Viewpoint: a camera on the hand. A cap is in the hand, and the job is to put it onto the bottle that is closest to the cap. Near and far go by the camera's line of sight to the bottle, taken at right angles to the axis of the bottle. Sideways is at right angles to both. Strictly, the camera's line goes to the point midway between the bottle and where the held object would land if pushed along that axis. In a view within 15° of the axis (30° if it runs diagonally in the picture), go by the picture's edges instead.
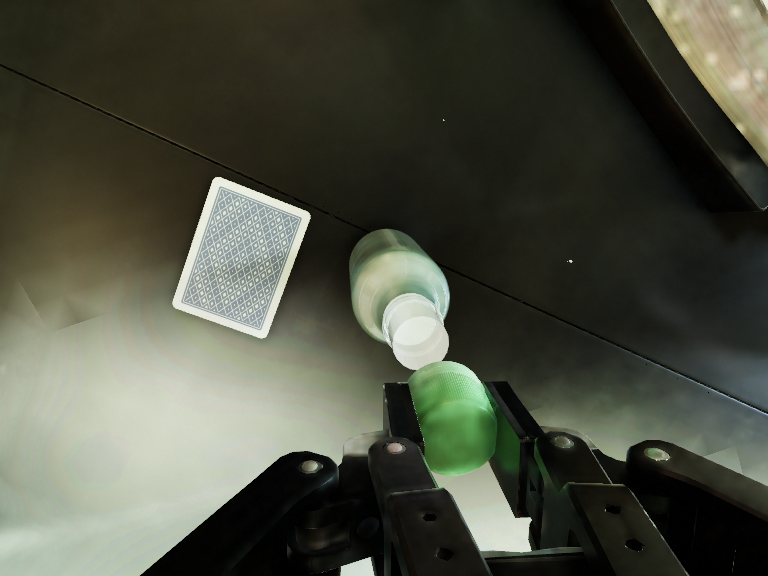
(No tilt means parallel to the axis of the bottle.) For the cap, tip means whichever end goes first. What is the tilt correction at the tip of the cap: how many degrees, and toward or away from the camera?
6.6° away from the camera

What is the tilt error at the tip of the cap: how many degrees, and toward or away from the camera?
6.6° toward the camera

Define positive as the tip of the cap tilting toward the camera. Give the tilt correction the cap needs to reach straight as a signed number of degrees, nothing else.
-6.6

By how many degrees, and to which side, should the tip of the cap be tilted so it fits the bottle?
2.9° to the left

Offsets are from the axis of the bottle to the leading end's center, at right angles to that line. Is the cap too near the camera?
No

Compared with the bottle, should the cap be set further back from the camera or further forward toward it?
Further forward
